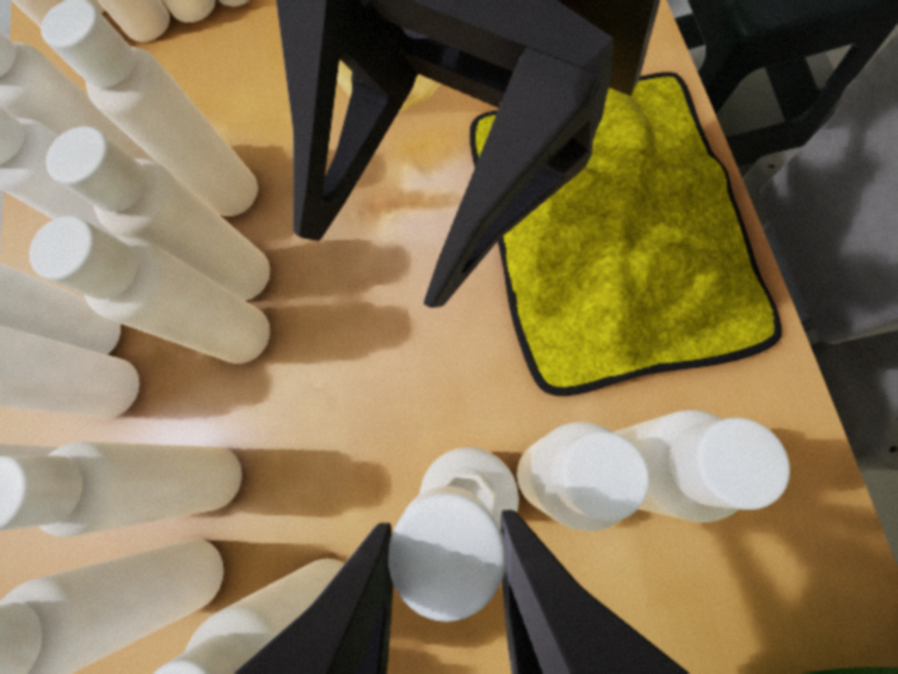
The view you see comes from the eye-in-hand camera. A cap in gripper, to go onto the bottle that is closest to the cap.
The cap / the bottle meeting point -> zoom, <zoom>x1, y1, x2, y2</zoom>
<zoom>340, 440, 540, 640</zoom>
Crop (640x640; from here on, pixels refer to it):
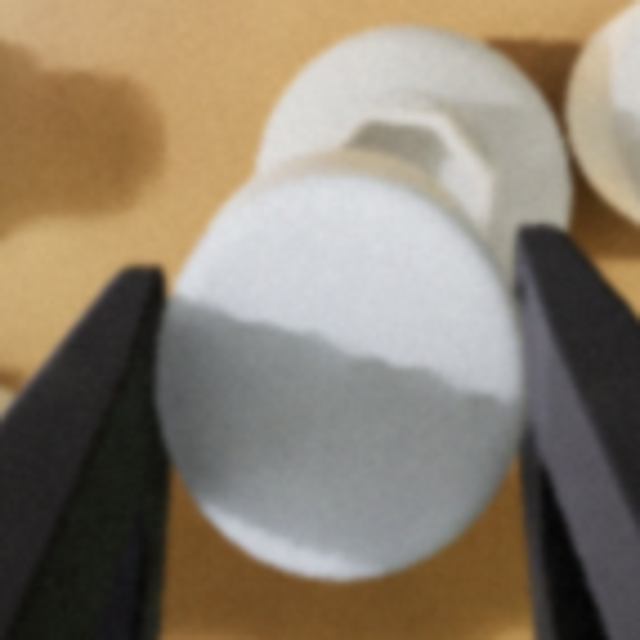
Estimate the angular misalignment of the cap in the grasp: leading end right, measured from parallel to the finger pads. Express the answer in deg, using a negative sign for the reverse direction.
-0.2
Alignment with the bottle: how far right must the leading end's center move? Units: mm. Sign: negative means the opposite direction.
2
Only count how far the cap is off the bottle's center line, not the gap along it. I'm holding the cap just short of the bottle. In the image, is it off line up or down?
down
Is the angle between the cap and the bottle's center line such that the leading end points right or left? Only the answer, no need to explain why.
Left
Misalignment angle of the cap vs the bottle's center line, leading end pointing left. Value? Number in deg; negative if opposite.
5.8
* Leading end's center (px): [343, 313]
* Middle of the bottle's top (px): [392, 209]
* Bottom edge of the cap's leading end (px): [342, 488]
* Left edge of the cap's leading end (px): [183, 314]
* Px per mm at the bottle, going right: 10.4
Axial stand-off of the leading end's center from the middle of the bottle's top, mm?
Can't tell exactly from nearly end-on: roughly 14 to 30 mm. A side view would settle it.
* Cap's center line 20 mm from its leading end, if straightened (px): [312, 362]
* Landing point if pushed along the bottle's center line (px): [370, 270]
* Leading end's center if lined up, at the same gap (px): [369, 240]
